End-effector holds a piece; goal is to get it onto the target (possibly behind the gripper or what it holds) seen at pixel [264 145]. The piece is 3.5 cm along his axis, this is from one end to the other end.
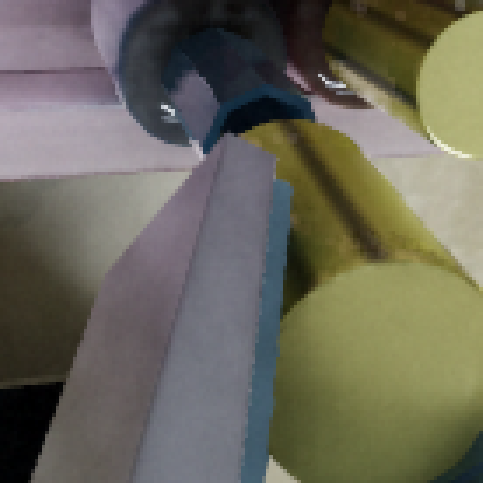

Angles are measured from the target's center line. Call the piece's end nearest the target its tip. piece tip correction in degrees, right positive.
-3.5

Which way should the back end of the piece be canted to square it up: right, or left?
It should be canted right.

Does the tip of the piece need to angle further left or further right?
Further left

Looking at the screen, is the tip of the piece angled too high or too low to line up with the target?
Too low

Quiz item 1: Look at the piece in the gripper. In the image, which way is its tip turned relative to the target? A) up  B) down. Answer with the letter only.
B

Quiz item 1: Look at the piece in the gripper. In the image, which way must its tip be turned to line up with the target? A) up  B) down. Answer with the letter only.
A

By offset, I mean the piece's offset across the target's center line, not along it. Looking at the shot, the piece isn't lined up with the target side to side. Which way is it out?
Left

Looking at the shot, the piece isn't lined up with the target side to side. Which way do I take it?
Right

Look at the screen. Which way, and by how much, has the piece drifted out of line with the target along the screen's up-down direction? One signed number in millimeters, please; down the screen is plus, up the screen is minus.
-1.1 mm

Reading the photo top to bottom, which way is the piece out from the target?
Toward the top

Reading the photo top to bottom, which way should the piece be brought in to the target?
Toward the bottom
